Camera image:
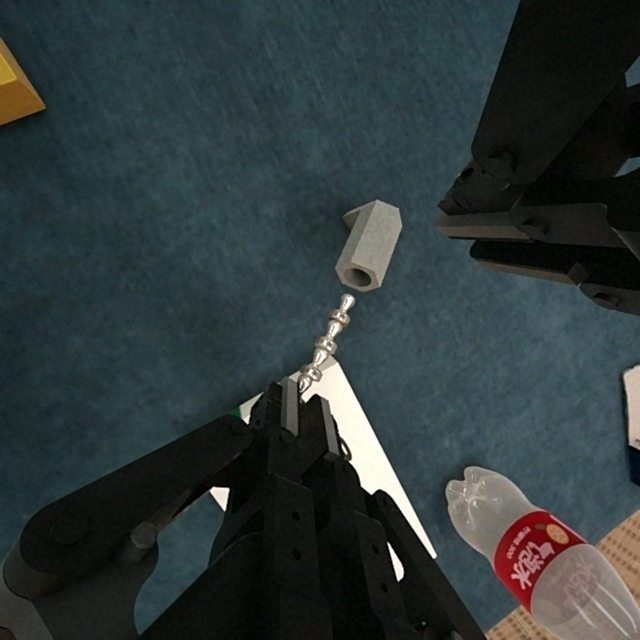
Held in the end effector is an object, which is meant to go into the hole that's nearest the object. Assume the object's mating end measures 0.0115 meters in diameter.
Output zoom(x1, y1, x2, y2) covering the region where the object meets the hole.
zoom(290, 250, 410, 370)
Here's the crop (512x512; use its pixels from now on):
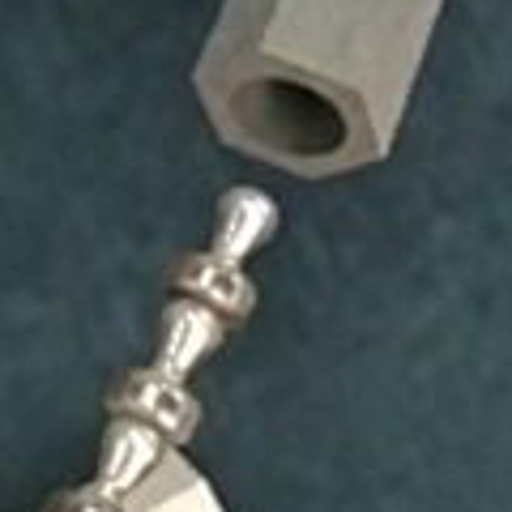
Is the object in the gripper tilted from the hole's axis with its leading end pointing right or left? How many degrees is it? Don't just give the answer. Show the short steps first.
Leading end at (255, 198)
30 mm back along its center line: (150, 407)
If it were straight, that would be at (171, 406)
The difference has a component of 19.5 px left
At about 8.55 px/mm, that's 19.5 / 8.55 = 2.3 mm
Its tail end leans asin(2.3 / 30) = 4° that way, so its leading end points right
Final answer: 4° right
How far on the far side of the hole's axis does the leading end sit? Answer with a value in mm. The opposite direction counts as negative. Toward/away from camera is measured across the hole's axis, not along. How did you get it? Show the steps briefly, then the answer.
Leading end at (255, 198), hole at (287, 118)
Gap along the axis ≈ 9.3 mm
Pushed straight in, it lands at (278, 140)
Its miss has a component of 23.9 px away from the camera
Scale that way ≈ 4.46 px/mm
Offset = 23.9 / 4.46 = 5.4 mm
Final answer: 5.4
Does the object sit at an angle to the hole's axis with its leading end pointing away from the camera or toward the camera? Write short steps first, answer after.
If it were straight, the object would be seen about 59° from end-on
It's seen about 66° from end-on
Its tail end leans 66 - 59 = 7° away from the camera, so its leading end points toward the camera
Final answer: toward
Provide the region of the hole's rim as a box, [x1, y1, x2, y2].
[229, 77, 347, 156]
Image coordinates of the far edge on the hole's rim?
(274, 150)
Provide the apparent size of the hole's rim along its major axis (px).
123
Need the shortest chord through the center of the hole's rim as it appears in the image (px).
71
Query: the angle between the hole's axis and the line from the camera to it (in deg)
56
